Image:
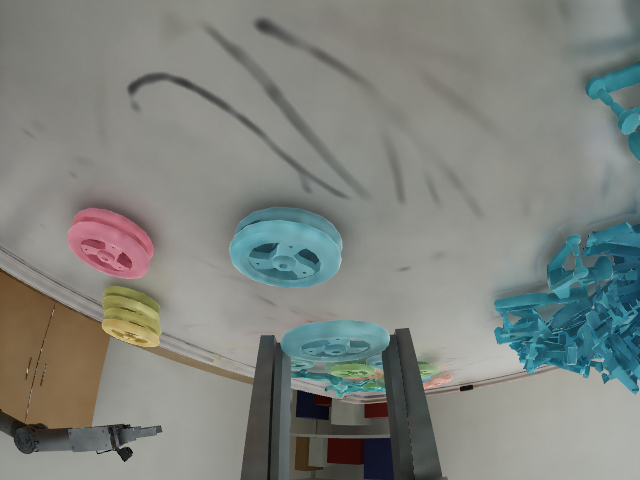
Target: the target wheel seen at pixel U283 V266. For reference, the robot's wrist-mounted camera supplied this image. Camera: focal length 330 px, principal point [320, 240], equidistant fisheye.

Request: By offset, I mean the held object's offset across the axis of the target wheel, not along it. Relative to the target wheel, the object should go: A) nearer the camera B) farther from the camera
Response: A
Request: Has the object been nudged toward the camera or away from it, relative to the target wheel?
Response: Away from it
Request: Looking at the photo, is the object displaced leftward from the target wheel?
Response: No
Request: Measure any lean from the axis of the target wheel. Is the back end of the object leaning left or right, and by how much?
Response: Right, 4°
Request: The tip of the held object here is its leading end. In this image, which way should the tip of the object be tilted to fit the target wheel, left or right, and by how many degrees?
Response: Right, 4 degrees
